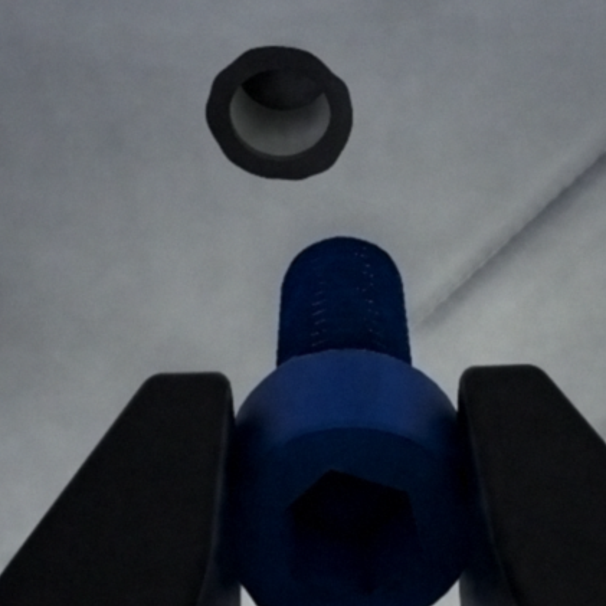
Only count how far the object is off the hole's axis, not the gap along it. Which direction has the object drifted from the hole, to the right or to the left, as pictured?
It has drifted to the right.
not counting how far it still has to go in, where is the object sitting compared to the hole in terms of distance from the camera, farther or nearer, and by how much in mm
nearer, 2.1 mm
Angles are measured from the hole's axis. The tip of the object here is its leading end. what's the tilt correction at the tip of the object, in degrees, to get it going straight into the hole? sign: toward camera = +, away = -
+8°
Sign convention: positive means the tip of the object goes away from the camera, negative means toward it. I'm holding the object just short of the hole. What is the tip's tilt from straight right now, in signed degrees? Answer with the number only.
8
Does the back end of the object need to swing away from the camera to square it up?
Yes
